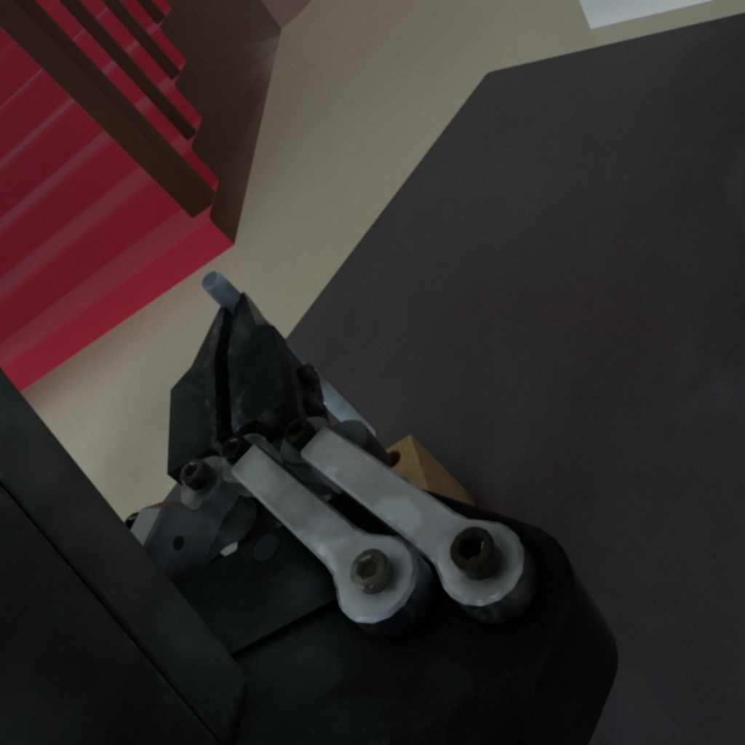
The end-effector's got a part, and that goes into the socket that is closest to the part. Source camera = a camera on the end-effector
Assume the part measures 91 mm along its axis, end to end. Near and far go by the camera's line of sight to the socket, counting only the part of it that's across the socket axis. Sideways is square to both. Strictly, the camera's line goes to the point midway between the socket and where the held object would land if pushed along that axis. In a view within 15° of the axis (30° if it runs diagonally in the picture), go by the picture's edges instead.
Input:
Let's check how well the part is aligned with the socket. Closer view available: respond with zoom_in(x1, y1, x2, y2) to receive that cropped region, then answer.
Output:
zoom_in(300, 380, 430, 510)
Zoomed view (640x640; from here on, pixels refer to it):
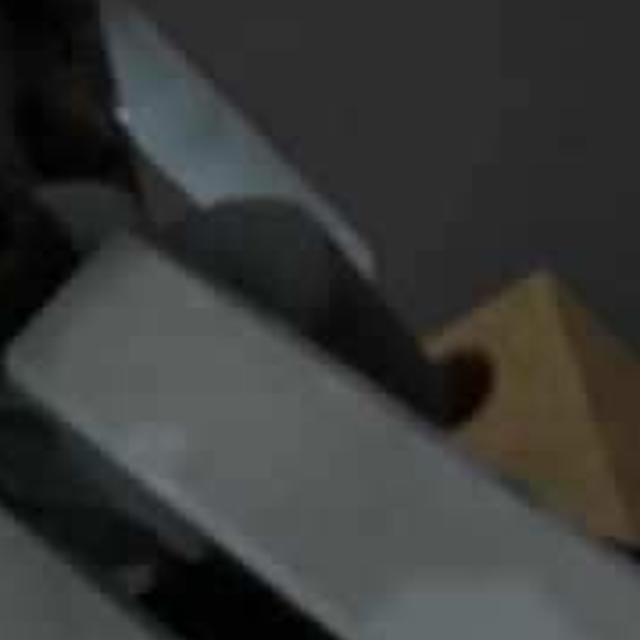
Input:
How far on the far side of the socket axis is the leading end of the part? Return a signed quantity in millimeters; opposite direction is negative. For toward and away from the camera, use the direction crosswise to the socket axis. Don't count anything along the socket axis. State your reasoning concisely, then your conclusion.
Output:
Leading end at (338, 278), socket at (453, 391)
Gap along the axis ≈ 20.0 mm
Pushed straight in, it lands at (484, 416)
Its miss has a component of 39.6 px toward the camera
Scale that way ≈ 8.95 px/mm
Offset = 39.6 / 8.95 = 4.4 mm
Answer: -4.4
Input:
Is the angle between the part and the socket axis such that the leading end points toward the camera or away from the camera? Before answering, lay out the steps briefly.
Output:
If it were straight, the part would be seen about 50° from end-on
It's seen about 39° from end-on
Its tail end leans 50 - 39 = 11° toward the camera, so its leading end points away from the camera
Answer: Away
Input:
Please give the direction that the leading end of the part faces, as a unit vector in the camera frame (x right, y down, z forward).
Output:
[0.44, 0.51, 0.74]
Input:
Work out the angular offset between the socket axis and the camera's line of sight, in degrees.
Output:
47
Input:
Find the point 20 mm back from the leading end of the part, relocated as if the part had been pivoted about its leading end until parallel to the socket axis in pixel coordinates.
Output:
(177, 124)
